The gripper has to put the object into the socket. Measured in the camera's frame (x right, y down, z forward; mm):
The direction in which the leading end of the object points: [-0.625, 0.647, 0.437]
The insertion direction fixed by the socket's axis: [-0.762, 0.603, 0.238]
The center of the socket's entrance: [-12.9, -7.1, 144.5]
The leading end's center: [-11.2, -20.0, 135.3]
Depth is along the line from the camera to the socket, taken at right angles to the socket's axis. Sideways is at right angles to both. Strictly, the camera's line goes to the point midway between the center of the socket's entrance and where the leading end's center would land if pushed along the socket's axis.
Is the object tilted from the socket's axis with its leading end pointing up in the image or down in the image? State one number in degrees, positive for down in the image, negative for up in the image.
8
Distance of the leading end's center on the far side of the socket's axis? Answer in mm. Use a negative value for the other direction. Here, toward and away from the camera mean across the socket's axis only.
-6
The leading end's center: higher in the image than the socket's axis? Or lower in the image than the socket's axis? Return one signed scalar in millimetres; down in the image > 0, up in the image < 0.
-10
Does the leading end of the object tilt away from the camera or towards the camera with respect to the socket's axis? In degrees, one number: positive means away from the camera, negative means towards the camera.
11
